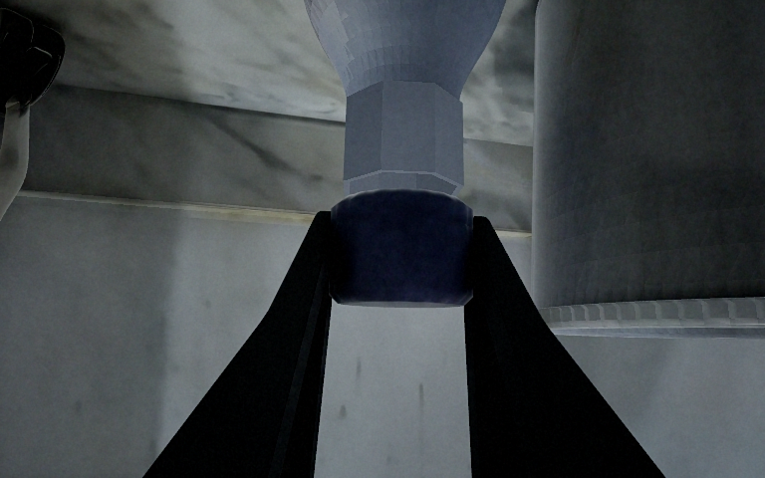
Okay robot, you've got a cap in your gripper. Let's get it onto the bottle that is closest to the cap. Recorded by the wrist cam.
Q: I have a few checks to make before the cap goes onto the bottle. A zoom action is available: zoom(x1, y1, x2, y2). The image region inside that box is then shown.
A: zoom(270, 90, 520, 340)
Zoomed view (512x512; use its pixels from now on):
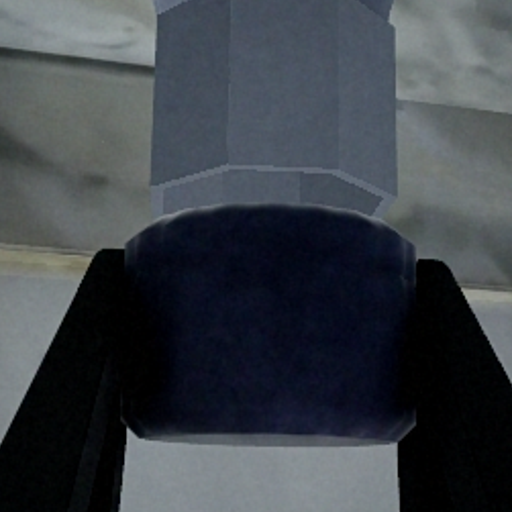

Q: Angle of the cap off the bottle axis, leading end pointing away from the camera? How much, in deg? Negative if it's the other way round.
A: -1

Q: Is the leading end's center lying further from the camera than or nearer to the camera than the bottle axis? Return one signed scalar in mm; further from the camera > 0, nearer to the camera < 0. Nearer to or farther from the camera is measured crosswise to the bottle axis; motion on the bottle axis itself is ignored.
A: 4.3

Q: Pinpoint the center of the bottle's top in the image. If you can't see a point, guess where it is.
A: (269, 208)

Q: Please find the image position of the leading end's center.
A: (269, 239)

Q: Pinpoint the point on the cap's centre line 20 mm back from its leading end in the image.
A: (267, 406)

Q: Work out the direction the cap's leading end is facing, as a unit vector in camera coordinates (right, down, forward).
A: [0.02, -0.98, 0.19]

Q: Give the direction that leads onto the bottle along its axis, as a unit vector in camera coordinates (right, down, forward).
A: [0.03, -0.98, 0.21]

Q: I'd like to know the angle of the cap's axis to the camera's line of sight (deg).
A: 75 deg

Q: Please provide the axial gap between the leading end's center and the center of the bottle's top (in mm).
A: 2.5 mm

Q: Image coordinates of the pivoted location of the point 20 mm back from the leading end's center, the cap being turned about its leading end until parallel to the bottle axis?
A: (266, 405)
